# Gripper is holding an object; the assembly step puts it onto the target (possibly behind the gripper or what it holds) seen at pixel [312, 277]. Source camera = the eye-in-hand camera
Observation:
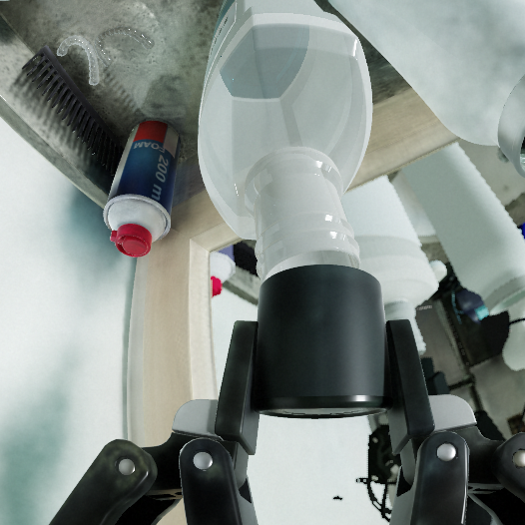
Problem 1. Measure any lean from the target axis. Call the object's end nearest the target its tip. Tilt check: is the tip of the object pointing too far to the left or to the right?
right
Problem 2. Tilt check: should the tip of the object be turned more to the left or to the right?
left
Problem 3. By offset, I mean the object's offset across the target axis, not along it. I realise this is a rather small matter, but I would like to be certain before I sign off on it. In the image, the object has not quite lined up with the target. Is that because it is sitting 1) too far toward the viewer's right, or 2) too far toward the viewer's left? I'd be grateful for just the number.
1
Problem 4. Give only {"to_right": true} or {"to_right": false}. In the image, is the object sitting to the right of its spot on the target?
{"to_right": true}
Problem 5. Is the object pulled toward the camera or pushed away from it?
pushed
